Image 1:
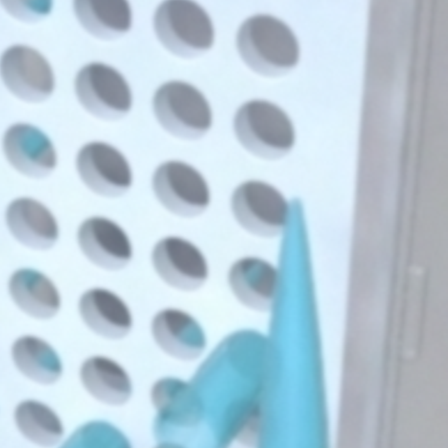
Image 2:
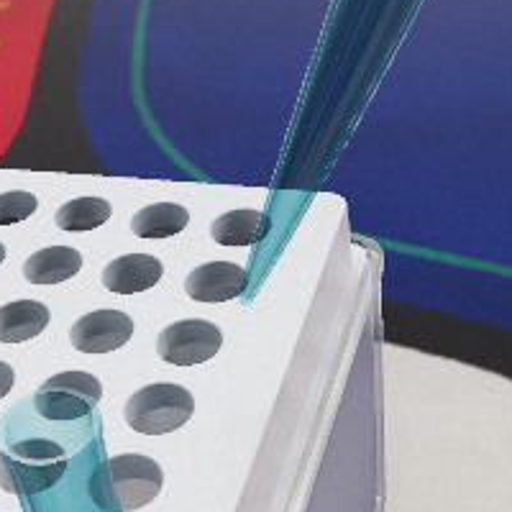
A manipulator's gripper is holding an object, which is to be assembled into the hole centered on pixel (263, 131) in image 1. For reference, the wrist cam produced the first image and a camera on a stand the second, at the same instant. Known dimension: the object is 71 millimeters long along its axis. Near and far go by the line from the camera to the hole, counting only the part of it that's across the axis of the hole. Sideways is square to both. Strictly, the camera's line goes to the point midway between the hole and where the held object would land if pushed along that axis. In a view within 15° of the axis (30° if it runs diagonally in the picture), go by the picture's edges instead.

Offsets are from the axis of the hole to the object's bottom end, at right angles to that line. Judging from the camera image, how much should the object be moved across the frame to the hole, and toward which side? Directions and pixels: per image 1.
8 mm toward the left
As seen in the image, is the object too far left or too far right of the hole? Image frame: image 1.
Too far right
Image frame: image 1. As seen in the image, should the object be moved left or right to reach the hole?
Left
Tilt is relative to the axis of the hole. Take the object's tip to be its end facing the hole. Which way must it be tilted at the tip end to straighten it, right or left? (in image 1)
right
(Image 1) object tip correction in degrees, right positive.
21
